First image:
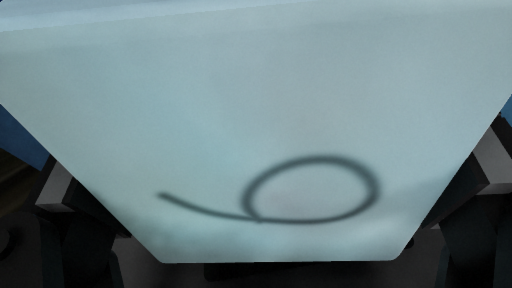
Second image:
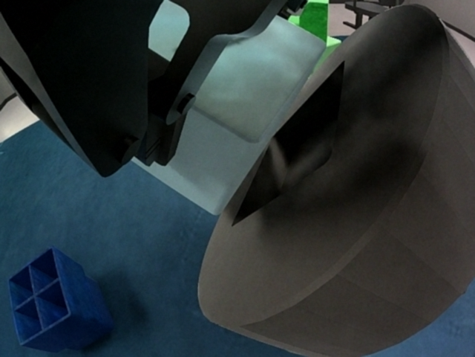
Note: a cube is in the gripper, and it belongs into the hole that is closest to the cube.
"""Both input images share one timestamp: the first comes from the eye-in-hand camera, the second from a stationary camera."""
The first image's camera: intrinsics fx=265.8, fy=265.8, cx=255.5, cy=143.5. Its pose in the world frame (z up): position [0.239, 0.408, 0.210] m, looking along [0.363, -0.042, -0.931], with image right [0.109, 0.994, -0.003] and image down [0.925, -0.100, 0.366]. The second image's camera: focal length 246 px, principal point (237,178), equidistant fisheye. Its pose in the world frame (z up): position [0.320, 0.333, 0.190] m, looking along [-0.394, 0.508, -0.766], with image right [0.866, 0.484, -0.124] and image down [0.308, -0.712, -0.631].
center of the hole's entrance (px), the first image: (286,171)
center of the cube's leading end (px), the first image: (271,168)
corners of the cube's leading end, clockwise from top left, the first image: (199,114), (343,105), (396,261), (159,265)
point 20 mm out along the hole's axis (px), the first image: (281,145)
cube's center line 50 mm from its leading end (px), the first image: (261,42)
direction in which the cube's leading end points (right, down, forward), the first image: [0.09, 0.69, 0.72]
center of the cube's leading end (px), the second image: (271,134)
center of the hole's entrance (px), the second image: (289,142)
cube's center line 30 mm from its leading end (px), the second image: (216,99)
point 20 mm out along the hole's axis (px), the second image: (254,118)
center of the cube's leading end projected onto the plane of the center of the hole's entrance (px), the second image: (290,147)
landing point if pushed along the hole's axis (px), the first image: (274,180)

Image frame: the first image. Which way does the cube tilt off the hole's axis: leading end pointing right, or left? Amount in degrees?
left, 7 degrees

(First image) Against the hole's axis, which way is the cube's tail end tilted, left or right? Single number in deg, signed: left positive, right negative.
-7

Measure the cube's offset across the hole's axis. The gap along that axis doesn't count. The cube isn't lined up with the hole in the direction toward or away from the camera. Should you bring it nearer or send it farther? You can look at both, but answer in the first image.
Farther

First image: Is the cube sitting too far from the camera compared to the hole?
No

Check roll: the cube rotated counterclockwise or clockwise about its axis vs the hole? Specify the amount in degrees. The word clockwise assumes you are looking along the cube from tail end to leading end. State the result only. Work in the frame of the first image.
clockwise, 7 degrees

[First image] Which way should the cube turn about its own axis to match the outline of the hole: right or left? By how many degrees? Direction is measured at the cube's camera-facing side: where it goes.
right, 7 degrees

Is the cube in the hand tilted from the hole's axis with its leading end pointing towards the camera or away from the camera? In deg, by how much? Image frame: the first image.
towards, 8 degrees
